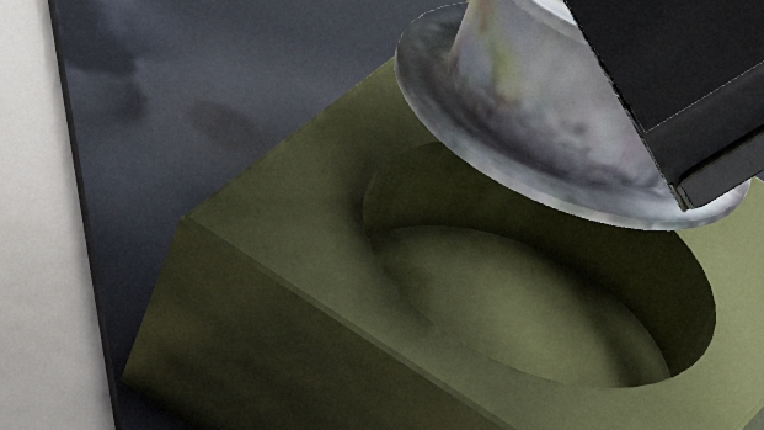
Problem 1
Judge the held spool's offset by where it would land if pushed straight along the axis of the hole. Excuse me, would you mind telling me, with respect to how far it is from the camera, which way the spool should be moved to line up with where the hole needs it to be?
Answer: Nearer the camera

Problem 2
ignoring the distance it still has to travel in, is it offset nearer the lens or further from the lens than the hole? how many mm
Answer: further from the lens, 4.9 mm

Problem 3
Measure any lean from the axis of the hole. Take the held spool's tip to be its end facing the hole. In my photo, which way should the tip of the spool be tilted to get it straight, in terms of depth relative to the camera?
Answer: Away from the camera

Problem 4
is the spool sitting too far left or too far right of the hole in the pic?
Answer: too far left

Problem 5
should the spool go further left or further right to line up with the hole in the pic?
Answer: further right
